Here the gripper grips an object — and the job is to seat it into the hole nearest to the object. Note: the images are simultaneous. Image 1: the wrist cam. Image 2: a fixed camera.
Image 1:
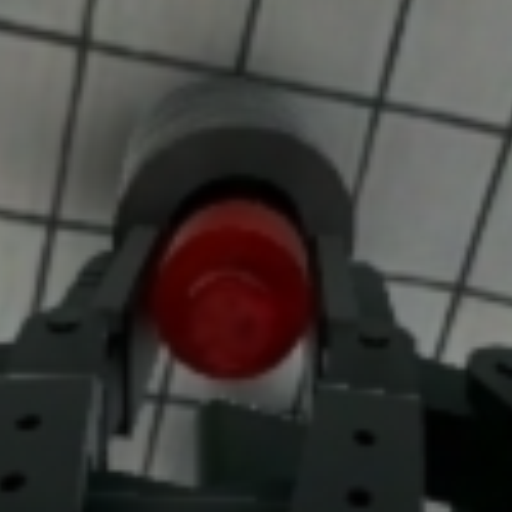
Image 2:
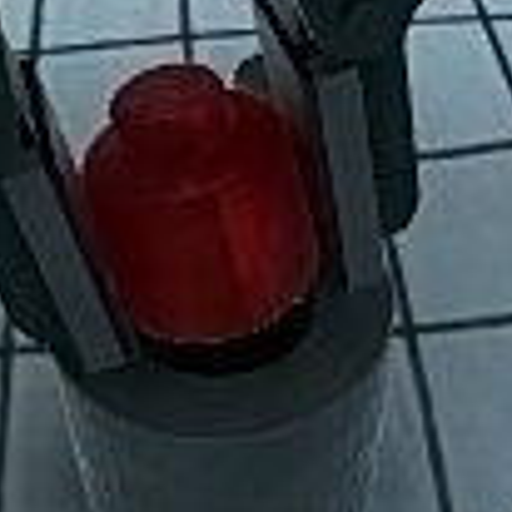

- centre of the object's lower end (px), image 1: [237, 269]
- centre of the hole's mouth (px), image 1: [236, 241]
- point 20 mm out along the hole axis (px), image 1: [244, 287]
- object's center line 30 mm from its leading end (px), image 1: [226, 324]
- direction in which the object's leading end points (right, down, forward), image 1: [0.00, -0.09, 1.00]
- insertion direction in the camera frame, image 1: [-0.14, -0.27, 0.95]
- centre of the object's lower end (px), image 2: [219, 274]
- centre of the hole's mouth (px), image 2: [218, 296]
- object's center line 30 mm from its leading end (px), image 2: [163, 91]
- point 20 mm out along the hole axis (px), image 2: [211, 195]
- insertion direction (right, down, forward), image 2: [0.15, 0.64, 0.75]
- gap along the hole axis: 7.6 mm
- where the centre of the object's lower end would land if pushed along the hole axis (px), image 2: [221, 309]
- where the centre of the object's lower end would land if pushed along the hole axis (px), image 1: [235, 252]
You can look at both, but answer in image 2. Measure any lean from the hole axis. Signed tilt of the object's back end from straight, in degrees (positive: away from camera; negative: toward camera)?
+8.4°
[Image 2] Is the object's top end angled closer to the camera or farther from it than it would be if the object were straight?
It's angled farther from the camera.
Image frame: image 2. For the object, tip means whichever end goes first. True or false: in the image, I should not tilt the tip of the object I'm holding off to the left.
False
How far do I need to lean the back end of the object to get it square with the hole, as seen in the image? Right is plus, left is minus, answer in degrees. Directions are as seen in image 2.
9.9°
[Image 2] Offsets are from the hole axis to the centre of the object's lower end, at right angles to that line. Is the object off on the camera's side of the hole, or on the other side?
the camera's side
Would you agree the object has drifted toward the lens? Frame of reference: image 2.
Yes
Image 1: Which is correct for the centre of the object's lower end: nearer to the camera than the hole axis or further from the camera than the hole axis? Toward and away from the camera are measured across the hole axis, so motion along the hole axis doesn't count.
further
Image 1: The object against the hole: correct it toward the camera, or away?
toward the camera
